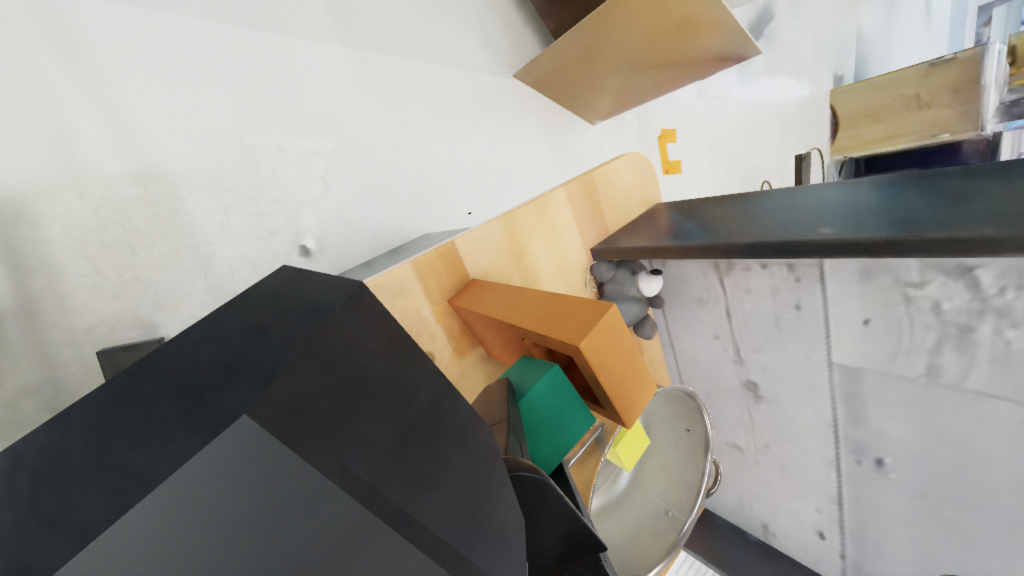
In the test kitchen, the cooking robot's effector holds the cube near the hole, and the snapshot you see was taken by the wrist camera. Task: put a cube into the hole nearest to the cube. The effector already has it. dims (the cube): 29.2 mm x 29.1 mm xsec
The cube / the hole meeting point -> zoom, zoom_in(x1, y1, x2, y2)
zoom_in(490, 290, 650, 450)
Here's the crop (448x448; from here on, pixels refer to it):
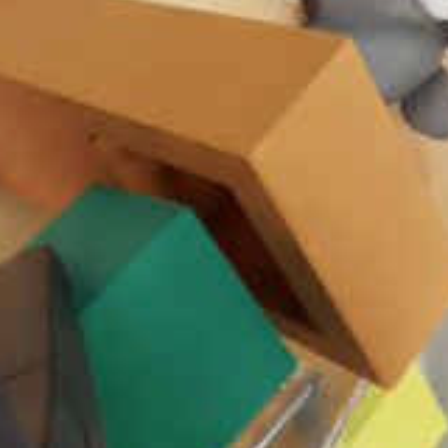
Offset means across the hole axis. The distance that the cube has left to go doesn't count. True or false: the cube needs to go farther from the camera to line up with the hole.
False
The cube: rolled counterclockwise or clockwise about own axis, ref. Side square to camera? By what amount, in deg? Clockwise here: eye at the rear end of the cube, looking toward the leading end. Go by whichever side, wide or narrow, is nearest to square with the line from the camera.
clockwise, 30°
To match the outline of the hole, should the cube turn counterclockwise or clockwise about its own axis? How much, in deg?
clockwise, 13°
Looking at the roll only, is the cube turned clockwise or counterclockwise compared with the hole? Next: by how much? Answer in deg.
counterclockwise, 13°
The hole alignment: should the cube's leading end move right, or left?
left
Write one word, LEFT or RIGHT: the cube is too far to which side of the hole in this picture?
RIGHT
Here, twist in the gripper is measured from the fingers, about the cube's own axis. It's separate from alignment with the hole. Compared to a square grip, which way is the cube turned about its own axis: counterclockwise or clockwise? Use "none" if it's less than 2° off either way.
counterclockwise
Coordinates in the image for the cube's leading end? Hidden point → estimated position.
x=190, y=265
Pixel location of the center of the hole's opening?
x=200, y=230
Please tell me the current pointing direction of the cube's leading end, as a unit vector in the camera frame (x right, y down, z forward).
[0.72, -0.59, 0.36]
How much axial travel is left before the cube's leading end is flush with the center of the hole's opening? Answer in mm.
3 mm
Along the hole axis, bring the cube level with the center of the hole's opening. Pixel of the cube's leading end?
x=203, y=250
